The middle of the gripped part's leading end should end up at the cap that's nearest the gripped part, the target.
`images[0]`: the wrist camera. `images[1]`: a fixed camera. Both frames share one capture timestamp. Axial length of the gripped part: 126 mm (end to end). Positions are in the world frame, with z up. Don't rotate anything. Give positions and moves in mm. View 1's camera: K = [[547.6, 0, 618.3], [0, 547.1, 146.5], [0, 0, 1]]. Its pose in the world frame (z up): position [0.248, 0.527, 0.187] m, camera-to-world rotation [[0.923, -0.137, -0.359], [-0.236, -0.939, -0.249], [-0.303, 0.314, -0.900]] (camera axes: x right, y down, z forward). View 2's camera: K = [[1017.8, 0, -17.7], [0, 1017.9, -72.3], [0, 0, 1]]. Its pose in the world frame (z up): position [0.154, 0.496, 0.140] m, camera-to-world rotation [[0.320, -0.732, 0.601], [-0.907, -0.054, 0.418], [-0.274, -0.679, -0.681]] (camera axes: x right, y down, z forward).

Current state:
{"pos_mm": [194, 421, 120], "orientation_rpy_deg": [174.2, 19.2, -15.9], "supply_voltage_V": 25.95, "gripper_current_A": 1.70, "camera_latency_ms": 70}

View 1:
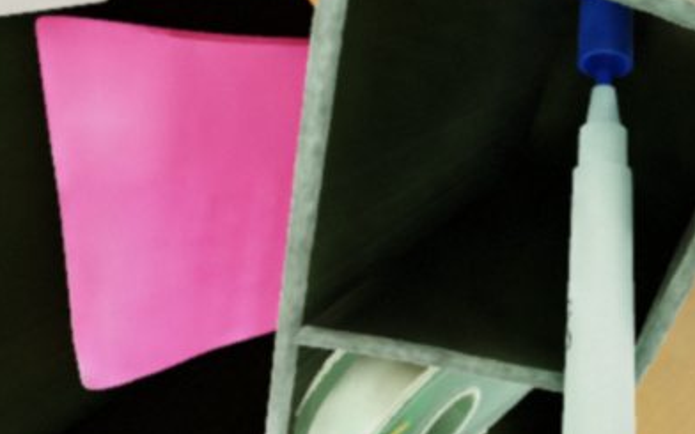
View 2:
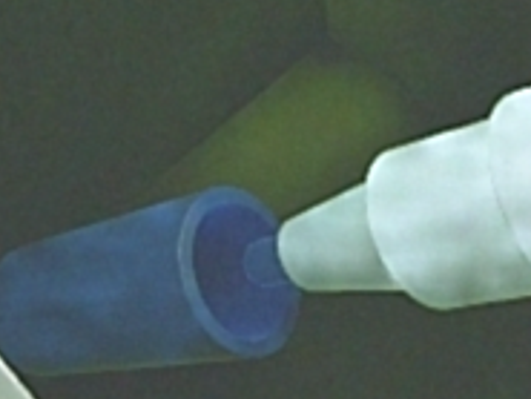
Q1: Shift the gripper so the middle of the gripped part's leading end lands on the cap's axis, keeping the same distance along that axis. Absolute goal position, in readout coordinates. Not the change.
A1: [194, 421, 120]
